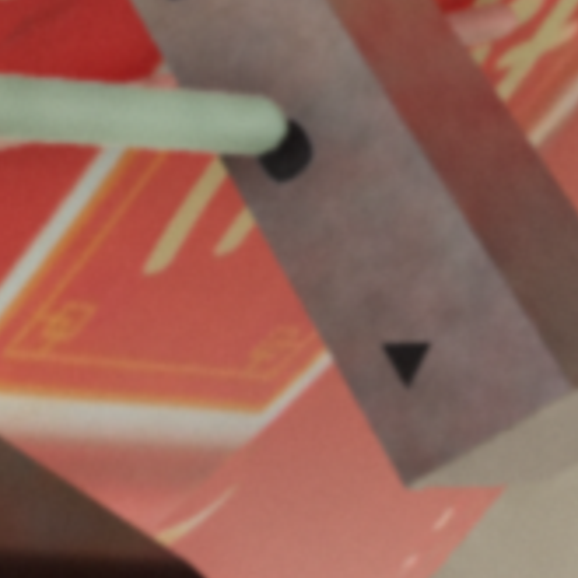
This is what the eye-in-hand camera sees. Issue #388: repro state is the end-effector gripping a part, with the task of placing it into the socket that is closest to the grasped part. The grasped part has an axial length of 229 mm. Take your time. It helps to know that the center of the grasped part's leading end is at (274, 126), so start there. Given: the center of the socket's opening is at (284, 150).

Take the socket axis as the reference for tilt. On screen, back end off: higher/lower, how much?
Lower, 6°
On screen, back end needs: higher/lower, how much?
Higher, 6°
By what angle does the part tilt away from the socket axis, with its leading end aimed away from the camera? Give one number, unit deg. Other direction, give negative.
-13
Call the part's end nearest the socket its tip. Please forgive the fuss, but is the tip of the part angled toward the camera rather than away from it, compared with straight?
Yes
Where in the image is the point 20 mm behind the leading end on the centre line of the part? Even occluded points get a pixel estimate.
(141, 116)
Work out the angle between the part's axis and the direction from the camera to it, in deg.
44
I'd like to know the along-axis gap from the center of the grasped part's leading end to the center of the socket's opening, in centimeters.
0.3
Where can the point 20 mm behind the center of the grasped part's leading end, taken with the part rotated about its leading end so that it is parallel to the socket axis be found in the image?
(176, 104)
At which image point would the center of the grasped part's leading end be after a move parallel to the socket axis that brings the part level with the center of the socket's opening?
(286, 129)
